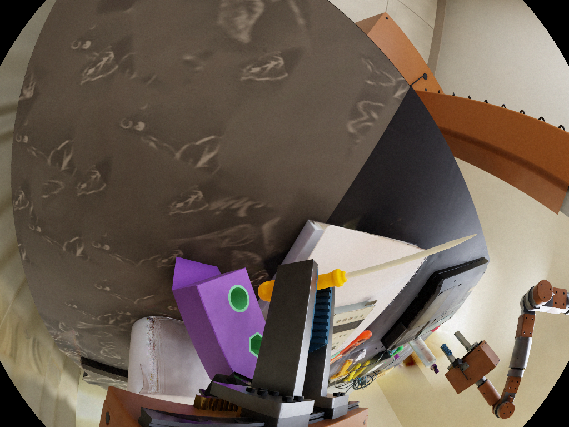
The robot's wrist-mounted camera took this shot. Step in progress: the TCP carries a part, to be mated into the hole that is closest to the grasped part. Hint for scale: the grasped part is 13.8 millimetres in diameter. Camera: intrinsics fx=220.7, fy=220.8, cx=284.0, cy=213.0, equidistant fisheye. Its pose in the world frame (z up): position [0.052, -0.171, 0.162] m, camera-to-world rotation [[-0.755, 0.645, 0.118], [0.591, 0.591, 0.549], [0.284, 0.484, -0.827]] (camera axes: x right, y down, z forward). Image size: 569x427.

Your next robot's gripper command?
Tilt the part's back end 3° toward the camera, pivoting on its leading end. Move the part 2 mm down in the image and 4 mm away from the camera. Then slide it straight in.

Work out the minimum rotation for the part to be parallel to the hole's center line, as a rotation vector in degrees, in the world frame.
[1, 1, 2]

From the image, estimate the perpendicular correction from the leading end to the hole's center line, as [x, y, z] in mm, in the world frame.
[-0.2, 4.4, -0.4]
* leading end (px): (261, 292)
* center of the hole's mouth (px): (239, 298)
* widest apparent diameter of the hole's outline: 23 px
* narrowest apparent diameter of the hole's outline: 17 px
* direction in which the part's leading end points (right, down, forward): [-0.83, 0.32, 0.46]
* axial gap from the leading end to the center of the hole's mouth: 27 mm
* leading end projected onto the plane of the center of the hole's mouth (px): (234, 296)
